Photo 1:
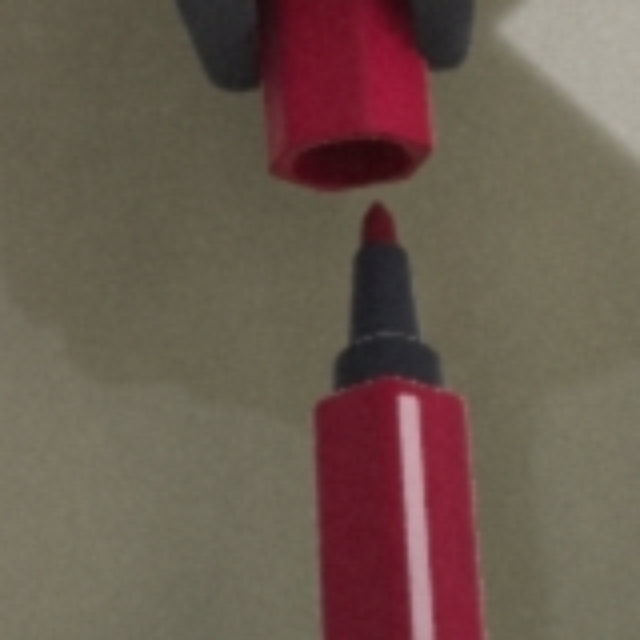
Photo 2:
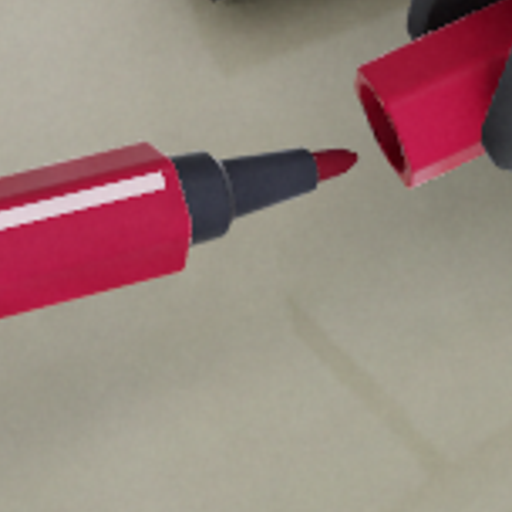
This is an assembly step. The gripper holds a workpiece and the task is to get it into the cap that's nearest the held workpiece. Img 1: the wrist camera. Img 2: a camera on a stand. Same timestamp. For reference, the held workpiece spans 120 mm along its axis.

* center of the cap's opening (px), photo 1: (351, 163)
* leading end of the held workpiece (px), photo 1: (377, 201)
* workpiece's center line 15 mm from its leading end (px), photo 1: (388, 387)
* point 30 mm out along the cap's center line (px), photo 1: (387, 593)
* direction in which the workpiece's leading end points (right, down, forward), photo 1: [-0.03, -0.79, 0.62]
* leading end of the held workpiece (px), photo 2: (358, 156)
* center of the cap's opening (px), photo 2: (382, 128)
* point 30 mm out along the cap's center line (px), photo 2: (57, 280)
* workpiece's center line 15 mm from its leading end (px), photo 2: (194, 198)
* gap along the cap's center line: 3 mm
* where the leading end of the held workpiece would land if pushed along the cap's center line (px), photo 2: (390, 141)
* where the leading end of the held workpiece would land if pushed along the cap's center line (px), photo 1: (373, 161)
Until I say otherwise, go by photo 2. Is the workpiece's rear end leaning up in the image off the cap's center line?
yes
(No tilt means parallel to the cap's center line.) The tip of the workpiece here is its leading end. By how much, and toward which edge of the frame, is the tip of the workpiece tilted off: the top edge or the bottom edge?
10° toward the bottom edge
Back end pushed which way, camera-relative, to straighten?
Away from the camera.
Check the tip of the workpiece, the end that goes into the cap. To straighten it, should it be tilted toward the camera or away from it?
Toward the camera
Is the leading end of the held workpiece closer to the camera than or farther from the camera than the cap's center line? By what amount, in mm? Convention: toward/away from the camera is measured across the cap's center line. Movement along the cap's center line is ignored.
1 mm closer
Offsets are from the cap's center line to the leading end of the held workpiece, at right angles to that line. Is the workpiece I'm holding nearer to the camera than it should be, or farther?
It's nearer than it should be.
